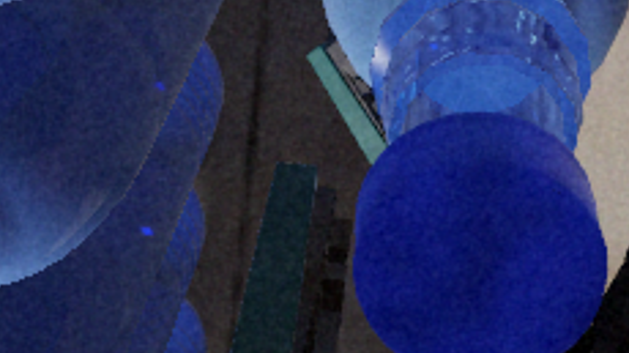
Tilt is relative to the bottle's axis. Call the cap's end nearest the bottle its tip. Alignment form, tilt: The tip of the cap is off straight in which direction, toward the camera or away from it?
The tip is off straight by 7° away from the camera.
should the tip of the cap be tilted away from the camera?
no
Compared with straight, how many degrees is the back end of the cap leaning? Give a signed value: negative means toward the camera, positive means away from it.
-7°
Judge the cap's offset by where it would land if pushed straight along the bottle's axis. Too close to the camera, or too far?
Too far.
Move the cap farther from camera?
No
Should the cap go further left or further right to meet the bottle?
right
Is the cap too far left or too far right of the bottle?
left
